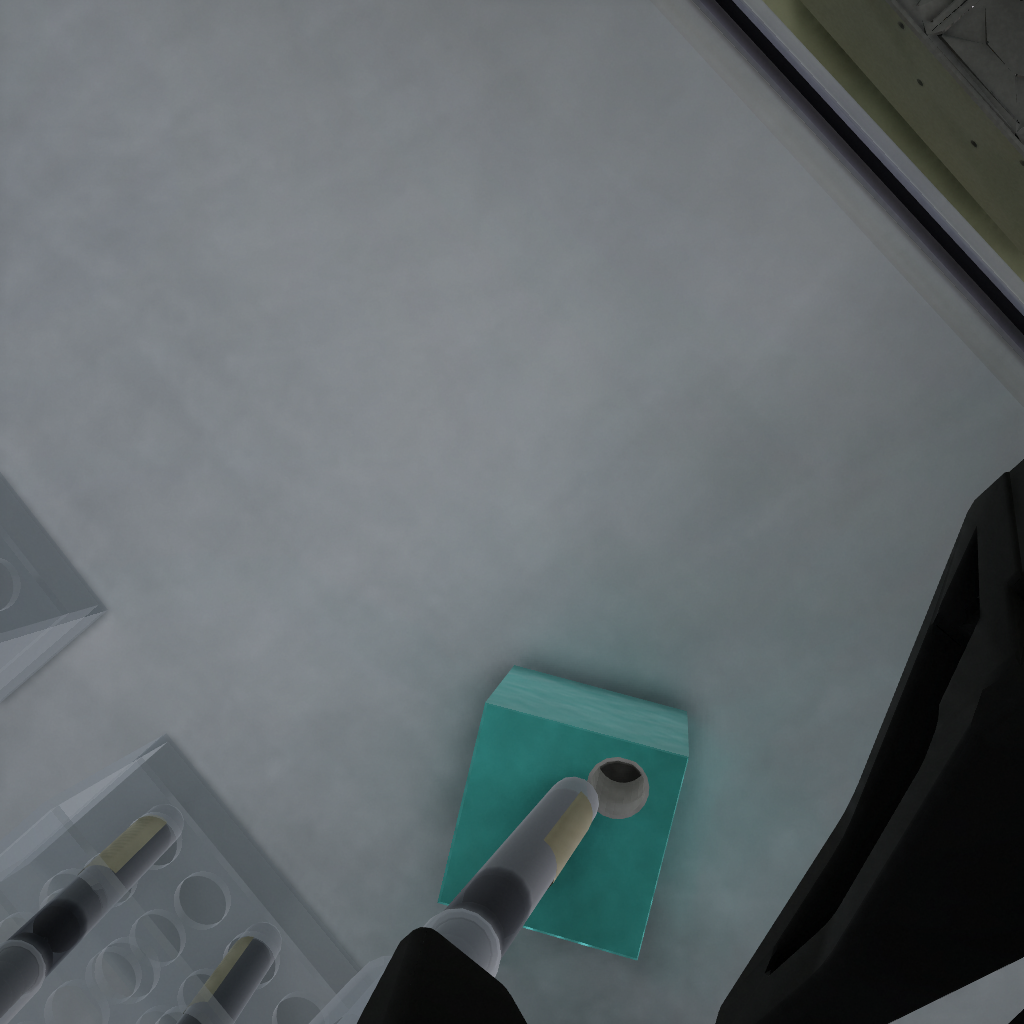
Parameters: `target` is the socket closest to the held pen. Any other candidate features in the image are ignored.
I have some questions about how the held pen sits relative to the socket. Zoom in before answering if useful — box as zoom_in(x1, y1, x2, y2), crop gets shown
zoom_in(480, 680, 720, 920)
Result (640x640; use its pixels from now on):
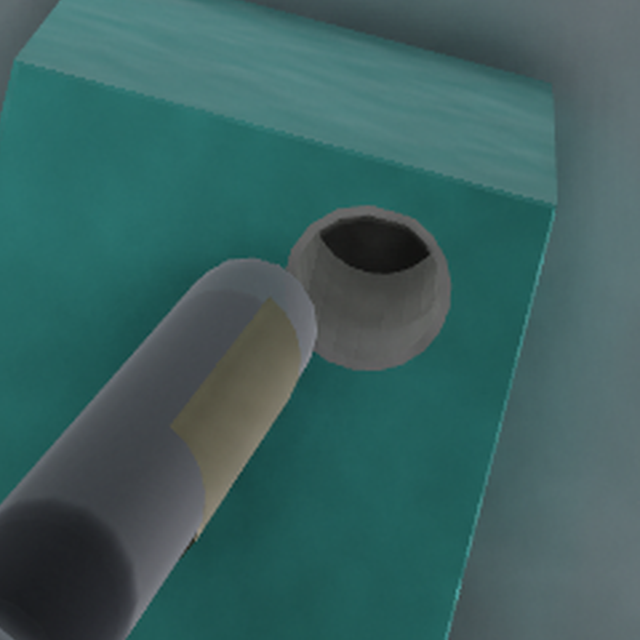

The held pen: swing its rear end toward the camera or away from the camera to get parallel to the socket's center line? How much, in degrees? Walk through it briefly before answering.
Leading end at (257, 316)
50 mm back along its center line: (97, 524)
If it were straight, that would be at (185, 560)
The difference has a component of 9.9 px toward the camera
At about 17.14 px/mm, that's 9.9 / 17.14 = 0.6 mm
Its rear end leans asin(0.6 / 50) = 1° that way, so its leading end points away from the camera
=> Away, 1°

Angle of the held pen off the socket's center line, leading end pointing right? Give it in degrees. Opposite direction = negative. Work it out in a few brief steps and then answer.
Leading end at (257, 316)
50 mm back along its center line: (97, 524)
If it were straight, that would be at (185, 560)
The difference has a component of 94.3 px left
At about 17.65 px/mm, that's 94.3 / 17.65 = 5.3 mm
Its rear end leans asin(5.3 / 50) = 6° that way, so its leading end points right
=> 6

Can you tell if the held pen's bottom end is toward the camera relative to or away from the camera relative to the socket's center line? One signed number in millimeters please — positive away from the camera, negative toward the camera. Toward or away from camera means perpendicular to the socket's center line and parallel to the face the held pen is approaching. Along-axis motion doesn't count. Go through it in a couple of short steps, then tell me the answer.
Leading end at (257, 316), socket at (365, 286)
Gap along the axis ≈ 2.6 mm
Pushed straight in, it lands at (260, 306)
Its miss has a component of 46.1 px away from the camera
Scale that way ≈ 13.53 px/mm
Offset = 46.1 / 13.53 = 3.4 mm
=> 3.4
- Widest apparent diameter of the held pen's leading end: 128 px
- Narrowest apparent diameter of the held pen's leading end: 118 px
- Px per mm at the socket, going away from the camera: 13.6
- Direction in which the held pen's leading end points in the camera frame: [0.23, -0.01, 0.97]
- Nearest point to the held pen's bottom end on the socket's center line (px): (364, 296)
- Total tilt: 6°
